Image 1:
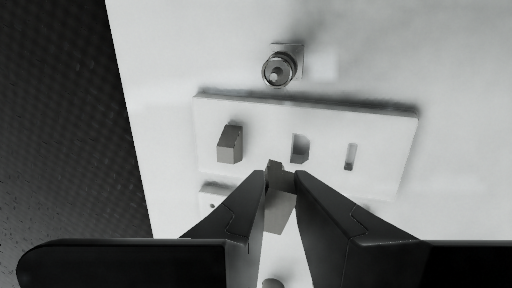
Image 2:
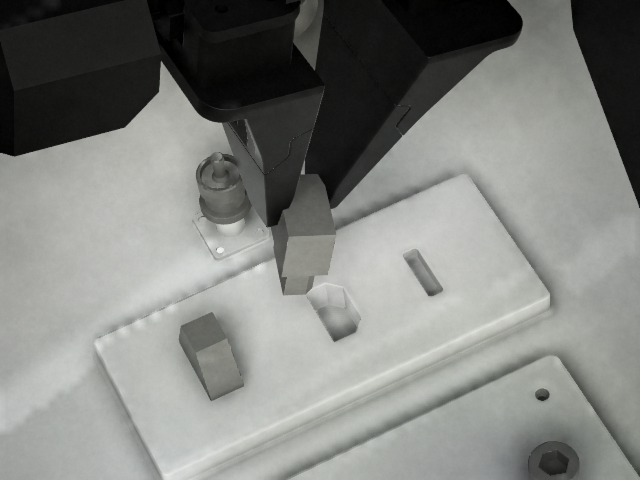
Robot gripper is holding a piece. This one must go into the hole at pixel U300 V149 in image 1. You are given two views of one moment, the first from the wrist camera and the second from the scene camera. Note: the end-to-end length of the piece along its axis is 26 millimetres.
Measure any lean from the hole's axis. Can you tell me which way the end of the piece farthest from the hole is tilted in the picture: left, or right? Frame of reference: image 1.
Right
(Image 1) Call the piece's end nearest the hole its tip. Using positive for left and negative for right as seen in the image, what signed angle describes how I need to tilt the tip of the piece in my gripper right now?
-14°
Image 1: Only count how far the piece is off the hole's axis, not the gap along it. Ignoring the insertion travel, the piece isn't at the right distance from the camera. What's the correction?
Bring it closer to the camera.
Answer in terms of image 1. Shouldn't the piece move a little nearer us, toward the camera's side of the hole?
Yes
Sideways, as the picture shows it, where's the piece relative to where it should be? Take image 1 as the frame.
Too far left
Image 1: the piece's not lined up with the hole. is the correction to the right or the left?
to the right
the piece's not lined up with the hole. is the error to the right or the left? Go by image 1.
to the left
